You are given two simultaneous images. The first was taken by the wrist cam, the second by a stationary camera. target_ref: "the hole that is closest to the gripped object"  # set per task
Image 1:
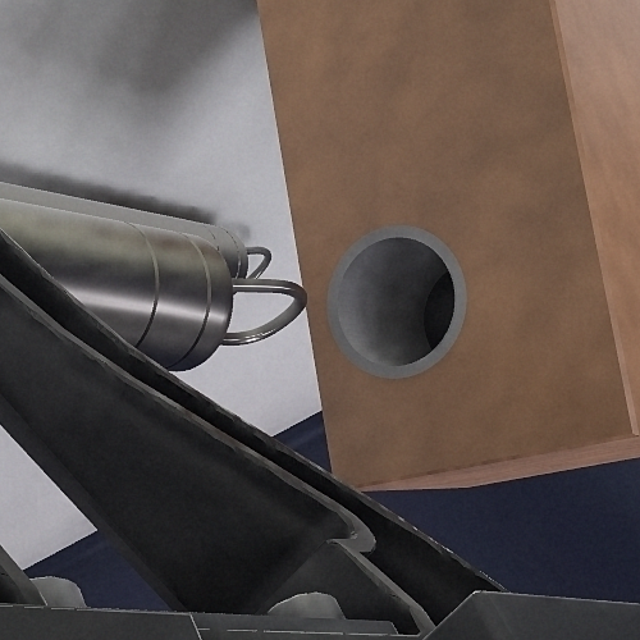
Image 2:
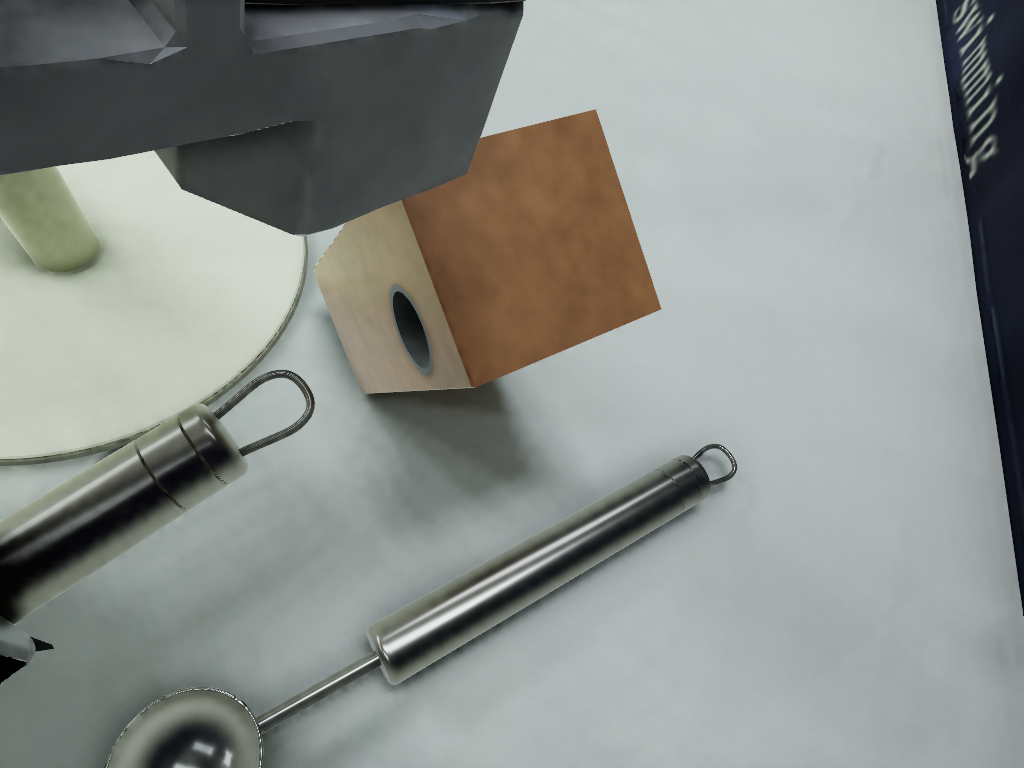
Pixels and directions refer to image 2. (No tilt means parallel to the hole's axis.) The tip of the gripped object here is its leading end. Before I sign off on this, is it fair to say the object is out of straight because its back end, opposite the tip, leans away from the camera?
Yes
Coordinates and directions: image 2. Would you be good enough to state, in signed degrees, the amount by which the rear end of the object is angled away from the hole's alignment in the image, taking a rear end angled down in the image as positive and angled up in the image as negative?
+12°
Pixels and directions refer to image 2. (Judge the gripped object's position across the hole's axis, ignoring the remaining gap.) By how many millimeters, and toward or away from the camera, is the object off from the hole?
3 mm toward the camera.
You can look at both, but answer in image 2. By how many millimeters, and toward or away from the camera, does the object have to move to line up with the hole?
3 mm away from the camera.
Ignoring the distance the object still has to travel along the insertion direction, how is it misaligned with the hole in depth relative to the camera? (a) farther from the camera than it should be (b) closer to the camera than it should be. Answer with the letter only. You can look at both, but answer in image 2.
b
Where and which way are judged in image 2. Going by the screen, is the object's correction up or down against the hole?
The correction is up on the screen.
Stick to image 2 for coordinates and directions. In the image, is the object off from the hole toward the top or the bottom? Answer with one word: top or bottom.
bottom
